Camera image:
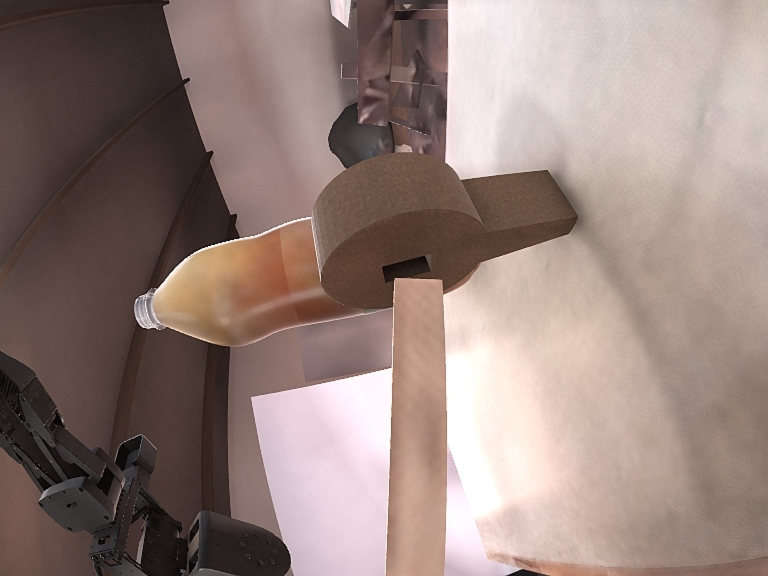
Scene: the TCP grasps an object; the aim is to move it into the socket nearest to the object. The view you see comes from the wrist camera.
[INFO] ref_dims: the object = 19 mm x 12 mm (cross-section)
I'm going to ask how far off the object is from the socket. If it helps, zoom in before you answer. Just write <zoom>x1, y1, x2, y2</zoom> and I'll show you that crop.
<zoom>240, 130, 560, 450</zoom>
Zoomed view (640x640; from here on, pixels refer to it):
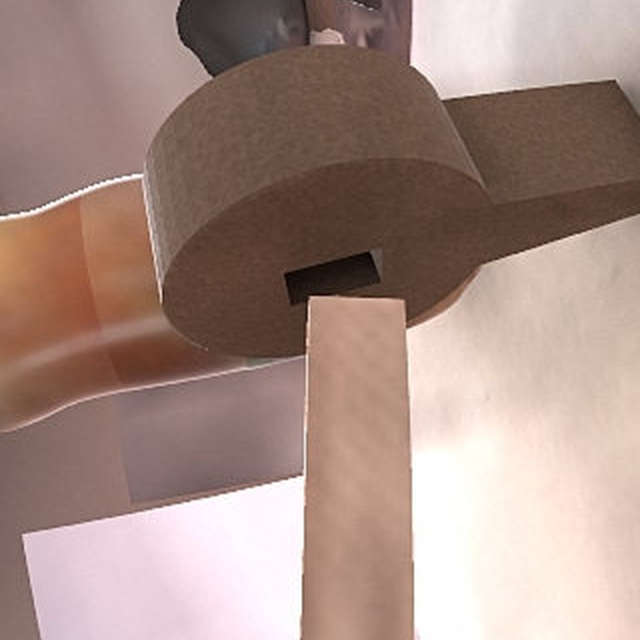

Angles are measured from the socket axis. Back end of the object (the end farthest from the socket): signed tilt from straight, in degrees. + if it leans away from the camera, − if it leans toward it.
-4.1°

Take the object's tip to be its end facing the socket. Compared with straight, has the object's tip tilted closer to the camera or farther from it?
Farther from the camera.

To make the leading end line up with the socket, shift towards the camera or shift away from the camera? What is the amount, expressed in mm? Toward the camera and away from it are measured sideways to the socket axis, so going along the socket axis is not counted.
10.8 mm away

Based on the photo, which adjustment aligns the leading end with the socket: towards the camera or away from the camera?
Away

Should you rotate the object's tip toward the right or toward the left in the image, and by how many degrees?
Toward the left, 14.9°

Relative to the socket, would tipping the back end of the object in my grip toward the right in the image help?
Yes
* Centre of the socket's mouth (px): [335, 278]
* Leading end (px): [354, 312]
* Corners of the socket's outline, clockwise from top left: [283, 273], [382, 247], [381, 282], [290, 306]
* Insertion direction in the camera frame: [-0.23, -0.86, 0.46]
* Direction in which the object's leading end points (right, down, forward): [0.03, -0.87, 0.48]
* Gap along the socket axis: 15.2 mm
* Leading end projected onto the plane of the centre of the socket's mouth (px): [335, 252]
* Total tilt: 15.5°
